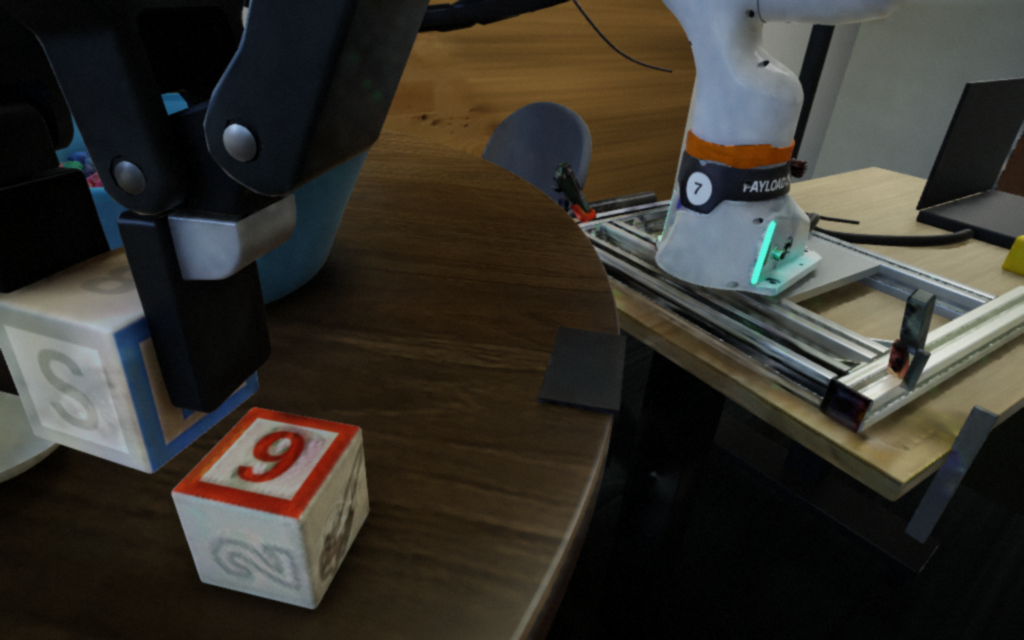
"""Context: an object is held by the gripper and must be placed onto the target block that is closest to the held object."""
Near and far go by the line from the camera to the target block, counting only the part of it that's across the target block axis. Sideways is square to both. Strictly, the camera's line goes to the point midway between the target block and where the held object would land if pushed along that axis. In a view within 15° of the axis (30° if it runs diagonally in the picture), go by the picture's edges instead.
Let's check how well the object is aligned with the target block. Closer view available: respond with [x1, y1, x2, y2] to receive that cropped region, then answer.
[0, 80, 560, 640]
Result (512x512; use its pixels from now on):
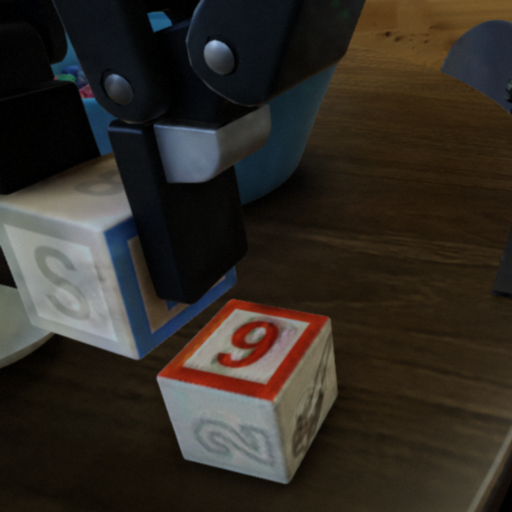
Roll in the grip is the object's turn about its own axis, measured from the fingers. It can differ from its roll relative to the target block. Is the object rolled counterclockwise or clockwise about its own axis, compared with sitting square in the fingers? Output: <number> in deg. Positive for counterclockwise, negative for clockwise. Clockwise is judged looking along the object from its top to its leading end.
-6.2
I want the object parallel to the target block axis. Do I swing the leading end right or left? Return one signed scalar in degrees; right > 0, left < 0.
1.2
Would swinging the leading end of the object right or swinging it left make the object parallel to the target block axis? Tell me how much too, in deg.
Right, 1.2 degrees
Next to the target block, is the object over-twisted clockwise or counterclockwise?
clockwise
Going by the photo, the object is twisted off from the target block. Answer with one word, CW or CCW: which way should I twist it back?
CCW
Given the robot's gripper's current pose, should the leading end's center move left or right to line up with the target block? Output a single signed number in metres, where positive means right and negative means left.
0.0190
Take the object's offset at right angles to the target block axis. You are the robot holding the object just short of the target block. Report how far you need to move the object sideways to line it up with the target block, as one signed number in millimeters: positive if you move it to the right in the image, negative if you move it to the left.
+19.0 mm
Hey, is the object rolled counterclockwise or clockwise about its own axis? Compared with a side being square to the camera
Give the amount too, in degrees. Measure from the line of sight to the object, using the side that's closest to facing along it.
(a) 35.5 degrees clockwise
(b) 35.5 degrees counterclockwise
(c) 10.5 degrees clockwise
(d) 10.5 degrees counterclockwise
b
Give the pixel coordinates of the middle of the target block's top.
(249, 343)
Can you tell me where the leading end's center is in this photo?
(142, 303)
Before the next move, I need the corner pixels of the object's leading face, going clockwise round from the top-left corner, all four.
(30, 327), (145, 257), (239, 283), (138, 364)
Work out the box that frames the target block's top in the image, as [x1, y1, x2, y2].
[151, 296, 332, 402]
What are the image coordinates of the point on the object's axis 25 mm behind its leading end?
(112, 204)
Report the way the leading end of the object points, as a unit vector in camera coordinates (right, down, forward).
[-0.06, 0.88, 0.48]
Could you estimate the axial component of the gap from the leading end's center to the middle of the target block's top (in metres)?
0.0143 m
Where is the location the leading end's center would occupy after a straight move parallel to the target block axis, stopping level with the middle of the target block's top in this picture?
(158, 351)
